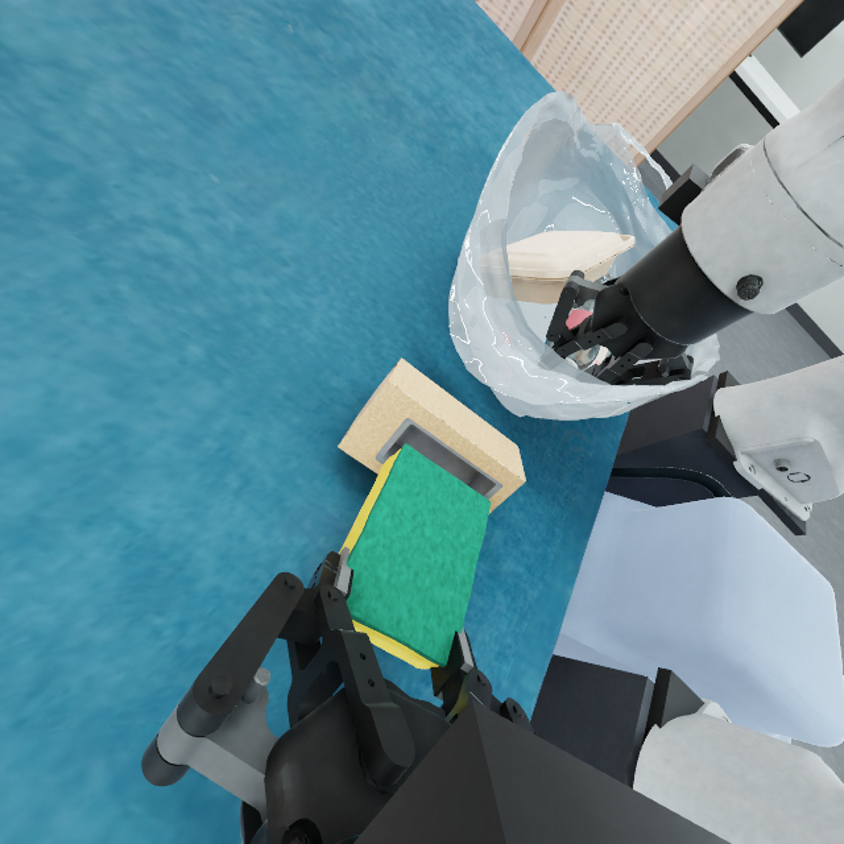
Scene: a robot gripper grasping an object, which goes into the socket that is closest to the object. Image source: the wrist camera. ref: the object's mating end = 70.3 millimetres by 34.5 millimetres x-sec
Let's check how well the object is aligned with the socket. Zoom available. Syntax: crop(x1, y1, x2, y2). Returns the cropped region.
crop(310, 360, 630, 680)
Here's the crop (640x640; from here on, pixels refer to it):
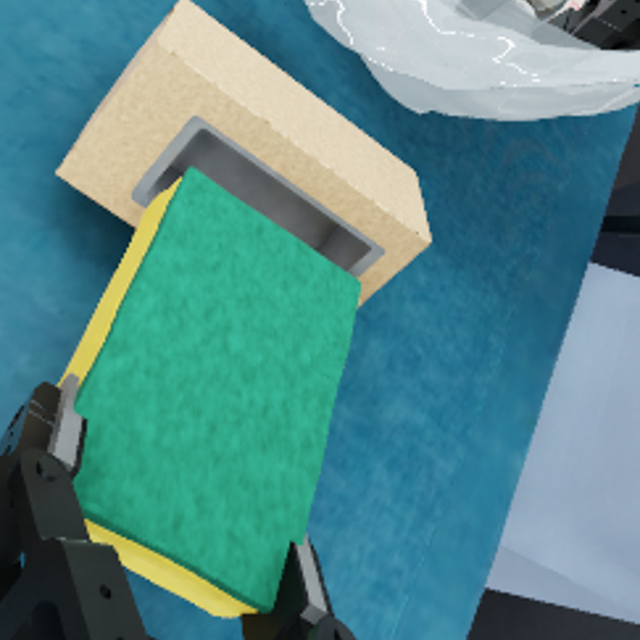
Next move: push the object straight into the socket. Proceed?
No. Swing the object's tail end 10.3° to the right and 19.7° toward the viewer, pivoting on its leading end. Shift the object 1.6 mm toward the viewer. Then guide it straight in.
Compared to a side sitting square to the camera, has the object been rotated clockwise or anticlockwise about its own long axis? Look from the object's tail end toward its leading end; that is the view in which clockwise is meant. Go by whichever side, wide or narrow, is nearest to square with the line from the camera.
Clockwise
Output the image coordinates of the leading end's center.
(252, 241)
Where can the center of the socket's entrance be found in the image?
(256, 223)
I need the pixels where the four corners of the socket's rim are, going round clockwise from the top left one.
(202, 125), (373, 248), (303, 311), (140, 198)
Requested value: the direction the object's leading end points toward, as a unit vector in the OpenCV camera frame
[0.32, -0.67, 0.67]
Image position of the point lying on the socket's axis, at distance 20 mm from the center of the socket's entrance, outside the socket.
(251, 258)
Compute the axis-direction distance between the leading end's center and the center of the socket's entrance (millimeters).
8.5
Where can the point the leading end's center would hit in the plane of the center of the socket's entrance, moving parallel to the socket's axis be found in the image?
(254, 227)
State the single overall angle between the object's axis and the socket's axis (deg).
22.2
